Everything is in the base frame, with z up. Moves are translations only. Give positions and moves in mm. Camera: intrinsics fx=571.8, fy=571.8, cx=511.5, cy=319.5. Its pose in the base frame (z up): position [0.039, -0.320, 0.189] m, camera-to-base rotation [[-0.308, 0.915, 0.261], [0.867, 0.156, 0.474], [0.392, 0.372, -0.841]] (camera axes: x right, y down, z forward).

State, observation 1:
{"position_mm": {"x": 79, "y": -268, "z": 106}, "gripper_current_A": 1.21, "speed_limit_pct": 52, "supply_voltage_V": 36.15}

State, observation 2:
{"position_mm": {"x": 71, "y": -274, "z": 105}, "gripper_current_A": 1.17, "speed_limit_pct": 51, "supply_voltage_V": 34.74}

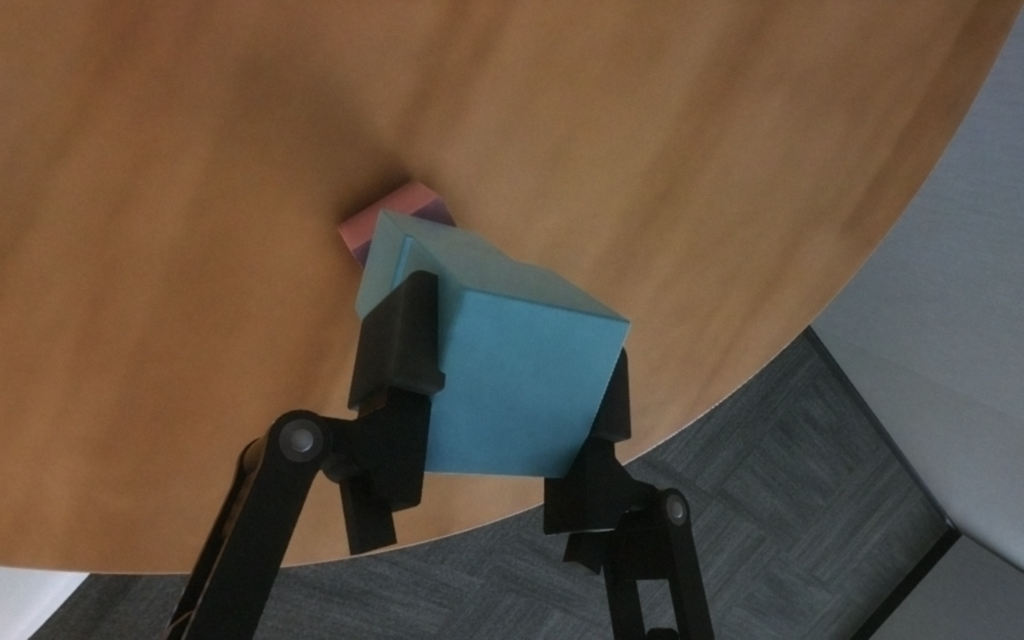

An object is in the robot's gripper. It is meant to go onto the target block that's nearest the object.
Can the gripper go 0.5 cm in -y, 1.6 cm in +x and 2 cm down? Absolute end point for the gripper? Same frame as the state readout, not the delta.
{"x": 87, "y": -279, "z": 85}
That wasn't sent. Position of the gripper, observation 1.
{"x": 79, "y": -268, "z": 106}
